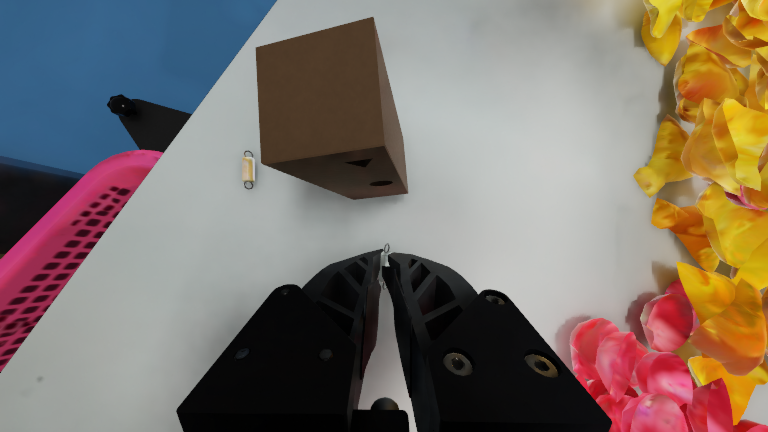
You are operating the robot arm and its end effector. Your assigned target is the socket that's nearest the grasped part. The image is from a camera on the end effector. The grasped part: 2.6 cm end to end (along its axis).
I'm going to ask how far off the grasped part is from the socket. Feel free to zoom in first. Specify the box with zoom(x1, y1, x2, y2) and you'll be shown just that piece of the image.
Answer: zoom(280, 170, 450, 340)
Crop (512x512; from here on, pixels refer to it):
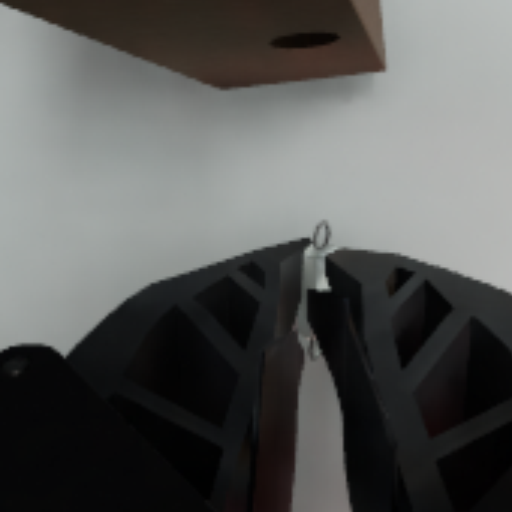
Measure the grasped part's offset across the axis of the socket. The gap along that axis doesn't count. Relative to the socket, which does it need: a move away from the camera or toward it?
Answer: toward
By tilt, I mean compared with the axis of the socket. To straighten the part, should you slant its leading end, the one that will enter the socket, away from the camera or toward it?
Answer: away
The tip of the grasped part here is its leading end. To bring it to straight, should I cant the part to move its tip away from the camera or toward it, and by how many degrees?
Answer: Tip away from the camera, 13.2°
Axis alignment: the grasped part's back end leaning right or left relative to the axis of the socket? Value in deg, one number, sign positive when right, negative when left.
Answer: -7.1
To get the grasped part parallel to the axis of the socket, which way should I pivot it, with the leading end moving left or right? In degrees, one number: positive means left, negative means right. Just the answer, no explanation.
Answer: 7.1
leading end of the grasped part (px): (322, 219)
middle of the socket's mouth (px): (304, 40)
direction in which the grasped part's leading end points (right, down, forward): [0.04, -0.99, -0.16]
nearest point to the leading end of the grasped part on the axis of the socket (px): (320, 222)
